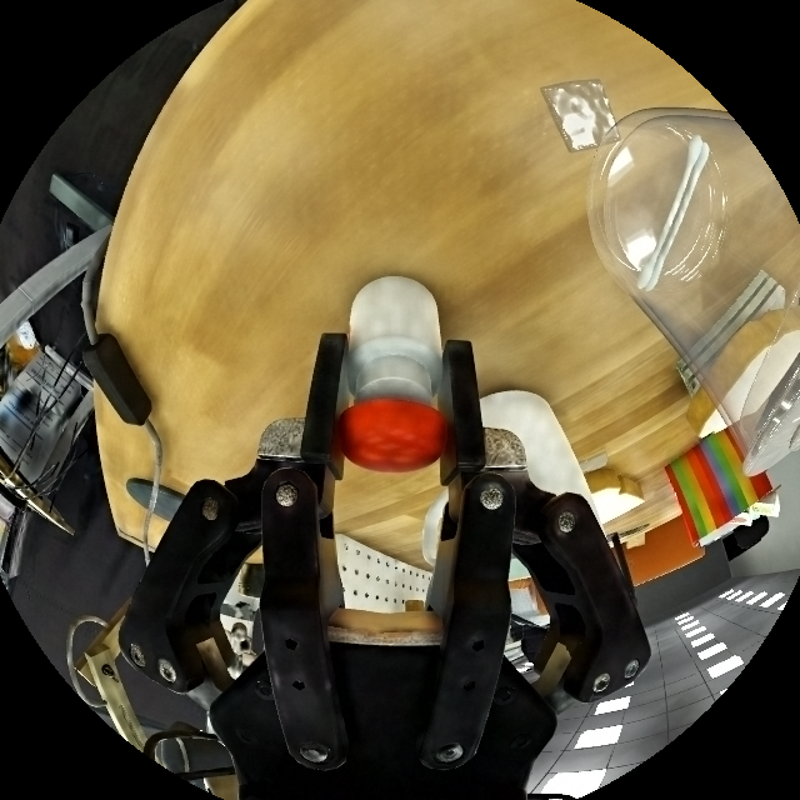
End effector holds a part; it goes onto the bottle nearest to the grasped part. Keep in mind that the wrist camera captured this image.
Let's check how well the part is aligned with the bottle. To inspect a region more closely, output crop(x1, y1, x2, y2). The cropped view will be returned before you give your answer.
crop(320, 330, 480, 490)
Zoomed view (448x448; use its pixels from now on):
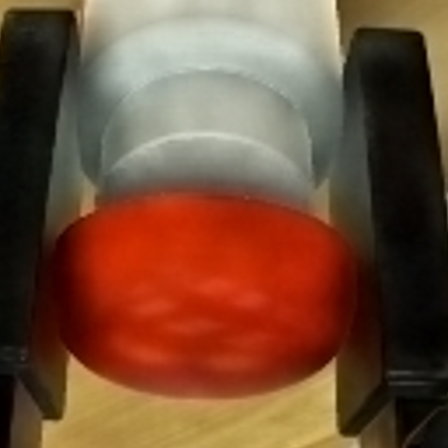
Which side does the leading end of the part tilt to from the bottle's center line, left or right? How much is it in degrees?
1 degree right
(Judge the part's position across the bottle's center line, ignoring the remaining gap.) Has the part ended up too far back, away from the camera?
Yes
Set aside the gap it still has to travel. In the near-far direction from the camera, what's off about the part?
It's too far from the camera.
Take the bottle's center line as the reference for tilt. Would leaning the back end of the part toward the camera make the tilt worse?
No
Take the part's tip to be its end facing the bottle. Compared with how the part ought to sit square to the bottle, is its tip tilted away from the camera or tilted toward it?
Toward it
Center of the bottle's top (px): (205, 218)
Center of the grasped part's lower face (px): (203, 265)
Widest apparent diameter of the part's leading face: 304 px
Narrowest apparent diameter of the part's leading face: 130 px
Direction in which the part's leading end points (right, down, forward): [0.02, -0.87, 0.49]
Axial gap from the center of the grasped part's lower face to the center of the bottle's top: 4.0 mm
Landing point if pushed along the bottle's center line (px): (203, 234)
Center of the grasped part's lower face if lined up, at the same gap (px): (205, 250)
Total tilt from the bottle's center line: 14 degrees
